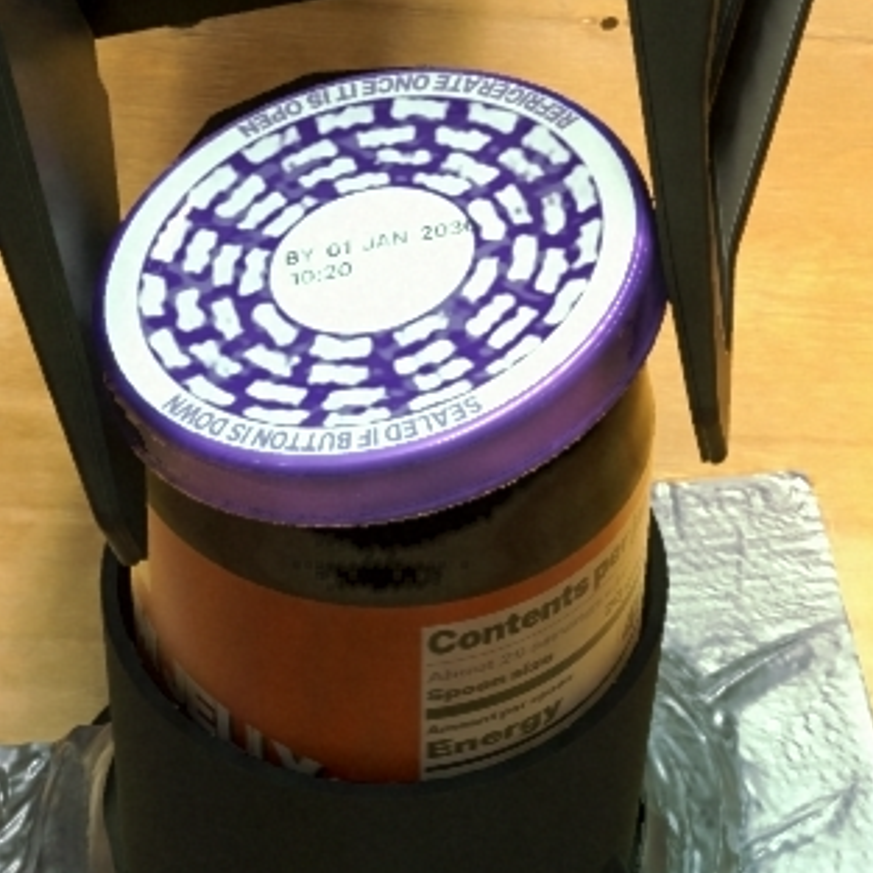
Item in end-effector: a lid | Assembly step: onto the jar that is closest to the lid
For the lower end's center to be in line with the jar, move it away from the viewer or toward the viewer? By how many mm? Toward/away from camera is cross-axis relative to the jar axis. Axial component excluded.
Away, 30.4 mm
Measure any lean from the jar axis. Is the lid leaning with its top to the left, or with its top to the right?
Top to the left
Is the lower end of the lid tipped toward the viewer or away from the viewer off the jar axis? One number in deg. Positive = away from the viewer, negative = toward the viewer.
1
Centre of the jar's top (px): (391, 211)
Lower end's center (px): (387, 308)
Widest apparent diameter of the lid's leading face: 579 px
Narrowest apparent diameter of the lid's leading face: 394 px
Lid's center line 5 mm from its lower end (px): (377, 278)
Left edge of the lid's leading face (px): (105, 353)
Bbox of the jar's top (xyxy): [153, 64, 628, 377]
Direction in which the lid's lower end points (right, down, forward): [0.14, 0.72, 0.68]
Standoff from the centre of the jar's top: 11.7 mm
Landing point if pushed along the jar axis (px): (387, 380)
